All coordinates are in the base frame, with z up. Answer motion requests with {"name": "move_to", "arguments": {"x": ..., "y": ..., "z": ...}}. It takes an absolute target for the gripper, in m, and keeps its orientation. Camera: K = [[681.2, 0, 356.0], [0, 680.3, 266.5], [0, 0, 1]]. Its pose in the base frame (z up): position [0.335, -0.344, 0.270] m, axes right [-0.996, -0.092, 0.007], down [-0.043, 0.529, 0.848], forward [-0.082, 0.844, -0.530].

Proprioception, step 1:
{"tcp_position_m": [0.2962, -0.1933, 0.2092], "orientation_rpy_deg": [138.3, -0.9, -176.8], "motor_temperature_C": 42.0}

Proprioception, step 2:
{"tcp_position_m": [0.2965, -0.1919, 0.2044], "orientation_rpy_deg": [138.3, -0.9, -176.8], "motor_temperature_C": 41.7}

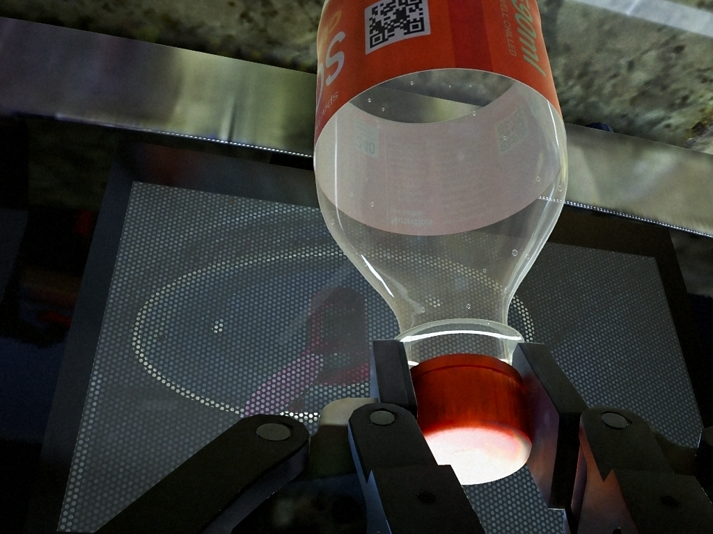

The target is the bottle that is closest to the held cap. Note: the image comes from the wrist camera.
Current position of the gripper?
[0.2965, -0.1919, 0.2044]
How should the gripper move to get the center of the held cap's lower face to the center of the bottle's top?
{"name": "move_to", "arguments": {"x": 0.2965, "y": -0.1916, "z": 0.1955}}
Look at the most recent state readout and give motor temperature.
41.7 C
